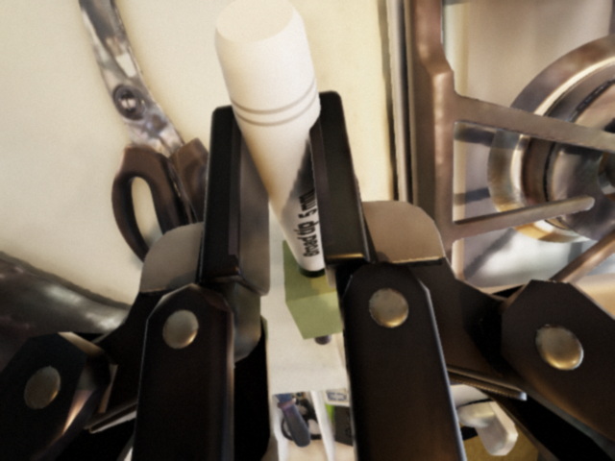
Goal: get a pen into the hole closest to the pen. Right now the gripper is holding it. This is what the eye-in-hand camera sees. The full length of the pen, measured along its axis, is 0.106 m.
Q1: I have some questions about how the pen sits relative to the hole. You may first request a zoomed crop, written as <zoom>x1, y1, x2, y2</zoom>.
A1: <zoom>160, 80, 380, 300</zoom>
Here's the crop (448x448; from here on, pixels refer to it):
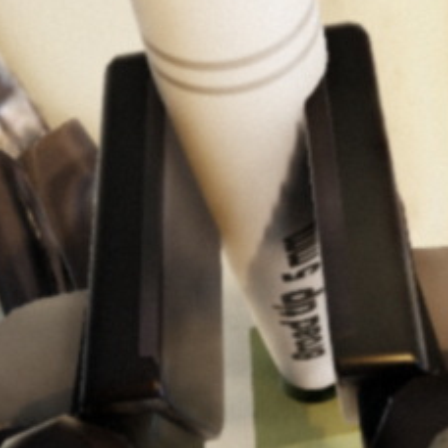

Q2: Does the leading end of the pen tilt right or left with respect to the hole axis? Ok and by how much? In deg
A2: 0°

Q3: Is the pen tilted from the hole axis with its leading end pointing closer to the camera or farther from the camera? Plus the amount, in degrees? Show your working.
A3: If it were straight, the pen would be seen about 41° from end-on
It's seen about 19° from end-on
Its back end leans 41 - 19 = 22° closer to the camera, so its leading end points farther from the camera
So: 22° farther
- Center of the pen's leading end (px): (312, 353)
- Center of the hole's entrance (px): (316, 371)
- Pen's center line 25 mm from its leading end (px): (302, 314)
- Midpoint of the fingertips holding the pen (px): (252, 101)
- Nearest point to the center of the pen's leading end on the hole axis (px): (311, 355)
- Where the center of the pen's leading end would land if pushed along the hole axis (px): (317, 369)
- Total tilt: 23°
